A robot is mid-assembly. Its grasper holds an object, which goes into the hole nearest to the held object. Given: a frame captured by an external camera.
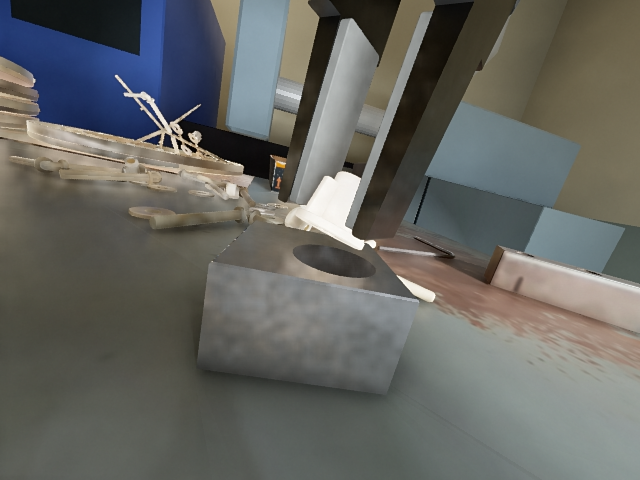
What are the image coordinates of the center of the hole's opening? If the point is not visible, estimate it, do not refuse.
(334, 258)
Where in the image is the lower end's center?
(327, 232)
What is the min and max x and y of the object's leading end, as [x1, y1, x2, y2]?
[294, 214, 360, 250]
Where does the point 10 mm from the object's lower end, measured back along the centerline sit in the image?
(342, 205)
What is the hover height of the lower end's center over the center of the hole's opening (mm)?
8.0
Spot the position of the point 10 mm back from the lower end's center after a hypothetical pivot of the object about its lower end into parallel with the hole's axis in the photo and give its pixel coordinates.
(334, 202)
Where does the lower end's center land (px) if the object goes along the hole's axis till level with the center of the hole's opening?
(321, 256)
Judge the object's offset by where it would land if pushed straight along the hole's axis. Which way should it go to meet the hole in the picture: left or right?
Right
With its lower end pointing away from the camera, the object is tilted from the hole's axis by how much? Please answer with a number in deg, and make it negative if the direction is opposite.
-15
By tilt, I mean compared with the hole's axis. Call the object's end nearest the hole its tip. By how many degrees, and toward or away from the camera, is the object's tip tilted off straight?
15 degrees, toward the camera.
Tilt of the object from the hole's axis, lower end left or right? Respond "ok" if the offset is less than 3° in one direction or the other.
left
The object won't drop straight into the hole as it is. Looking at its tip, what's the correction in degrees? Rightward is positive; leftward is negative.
+15°
